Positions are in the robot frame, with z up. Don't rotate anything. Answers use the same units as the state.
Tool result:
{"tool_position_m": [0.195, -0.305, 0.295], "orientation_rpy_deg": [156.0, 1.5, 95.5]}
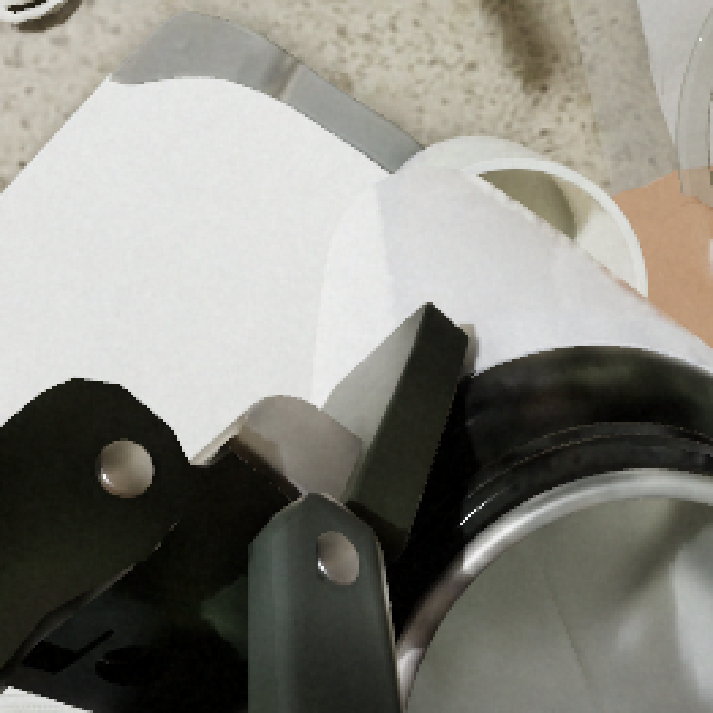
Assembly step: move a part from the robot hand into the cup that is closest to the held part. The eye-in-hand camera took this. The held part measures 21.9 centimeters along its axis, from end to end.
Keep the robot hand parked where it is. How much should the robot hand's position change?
[0.000, 0.000, 0.000]
